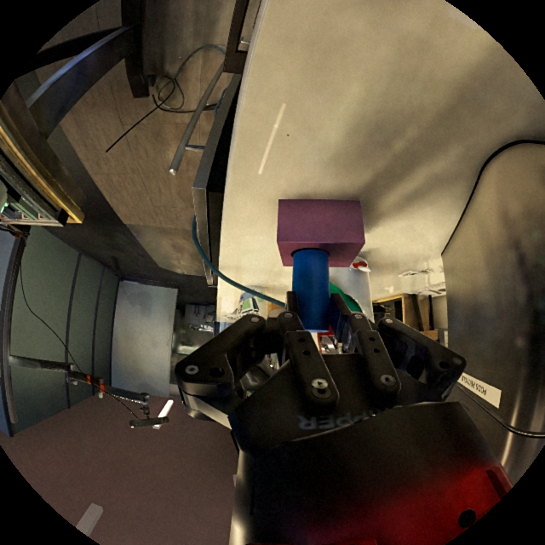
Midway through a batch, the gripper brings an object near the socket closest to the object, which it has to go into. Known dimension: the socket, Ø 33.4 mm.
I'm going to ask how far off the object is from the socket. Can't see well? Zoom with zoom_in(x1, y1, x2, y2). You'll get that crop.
zoom_in(220, 230, 370, 380)
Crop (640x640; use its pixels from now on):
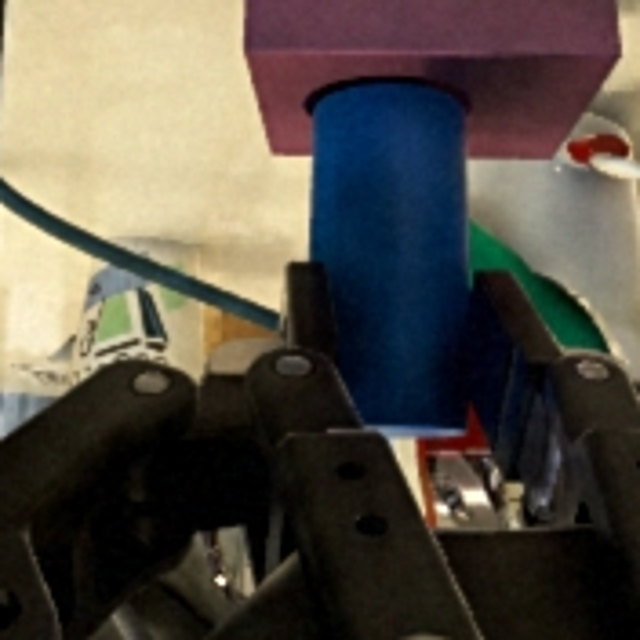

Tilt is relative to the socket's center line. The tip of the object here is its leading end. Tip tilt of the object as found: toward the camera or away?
As found, the tip is tilted 4° away from the camera.
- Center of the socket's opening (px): (387,107)
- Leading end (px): (389,113)
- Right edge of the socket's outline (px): (472,107)
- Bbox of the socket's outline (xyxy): [303, 75, 472, 133]
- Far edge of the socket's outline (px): (388,133)
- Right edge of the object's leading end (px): (465,113)
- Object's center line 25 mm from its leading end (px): (389,238)
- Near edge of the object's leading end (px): (389,80)
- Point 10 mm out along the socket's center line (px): (388,155)
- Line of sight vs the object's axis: 67°
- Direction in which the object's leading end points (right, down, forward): [0.06, -0.94, 0.32]
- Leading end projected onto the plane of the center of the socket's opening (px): (389,103)
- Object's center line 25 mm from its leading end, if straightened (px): (388,240)
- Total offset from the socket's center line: 2.2 mm
